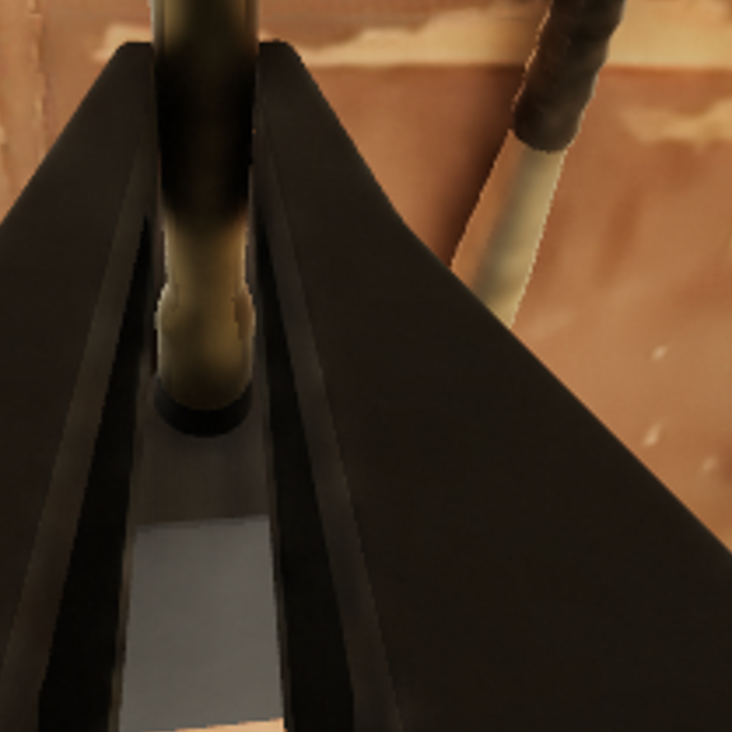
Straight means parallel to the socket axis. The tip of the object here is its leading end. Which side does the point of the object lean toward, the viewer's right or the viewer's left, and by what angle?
The viewer's right, 6°

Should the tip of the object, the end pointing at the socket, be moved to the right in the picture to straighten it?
No

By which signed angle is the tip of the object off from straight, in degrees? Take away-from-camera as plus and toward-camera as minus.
+4°

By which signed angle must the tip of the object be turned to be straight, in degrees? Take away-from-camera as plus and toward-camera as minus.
-4°
